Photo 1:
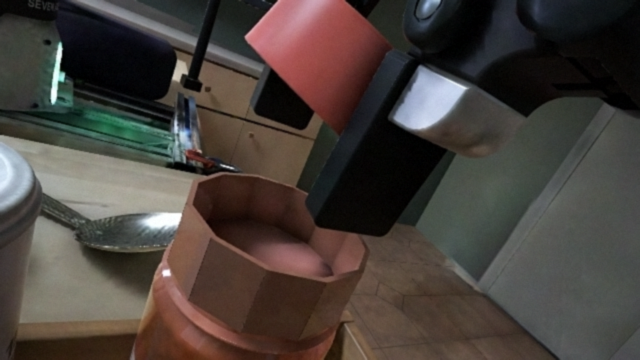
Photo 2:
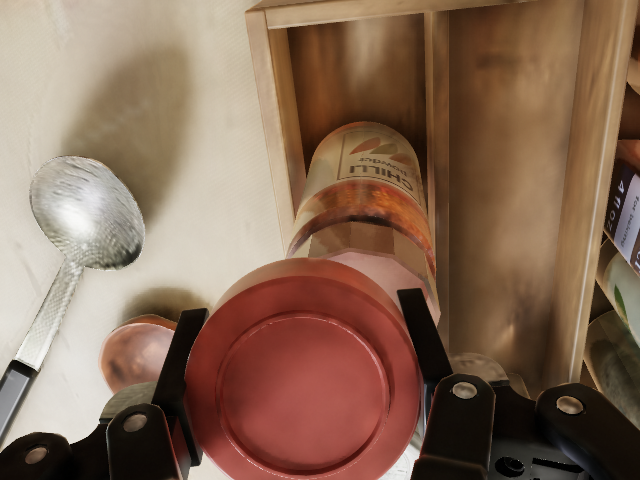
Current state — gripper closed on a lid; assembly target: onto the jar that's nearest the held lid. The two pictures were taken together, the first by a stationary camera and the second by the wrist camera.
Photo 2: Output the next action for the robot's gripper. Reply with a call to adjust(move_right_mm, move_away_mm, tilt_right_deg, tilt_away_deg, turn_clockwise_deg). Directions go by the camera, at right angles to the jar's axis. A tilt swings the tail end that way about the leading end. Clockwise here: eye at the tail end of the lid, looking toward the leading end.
adjust(13.2, 3.8, -3, 22, 0)

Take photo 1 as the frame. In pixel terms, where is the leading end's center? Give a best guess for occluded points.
x=322, y=115

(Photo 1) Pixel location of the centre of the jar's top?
x=284, y=216

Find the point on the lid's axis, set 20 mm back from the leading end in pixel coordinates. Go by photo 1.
x=374, y=61

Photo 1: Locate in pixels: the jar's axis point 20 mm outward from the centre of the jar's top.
x=313, y=148

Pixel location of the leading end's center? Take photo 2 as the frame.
x=306, y=363

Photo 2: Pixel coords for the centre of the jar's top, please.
x=357, y=317

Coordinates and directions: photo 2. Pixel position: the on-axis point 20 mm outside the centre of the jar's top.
x=355, y=362

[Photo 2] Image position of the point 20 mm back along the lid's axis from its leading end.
x=302, y=395

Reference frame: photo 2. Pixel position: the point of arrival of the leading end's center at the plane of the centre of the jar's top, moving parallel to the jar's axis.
x=315, y=303

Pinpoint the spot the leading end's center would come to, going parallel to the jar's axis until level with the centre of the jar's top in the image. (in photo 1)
x=287, y=197

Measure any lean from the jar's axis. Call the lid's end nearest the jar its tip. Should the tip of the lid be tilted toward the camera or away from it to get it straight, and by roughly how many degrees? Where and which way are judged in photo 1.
Away from the camera, 6°
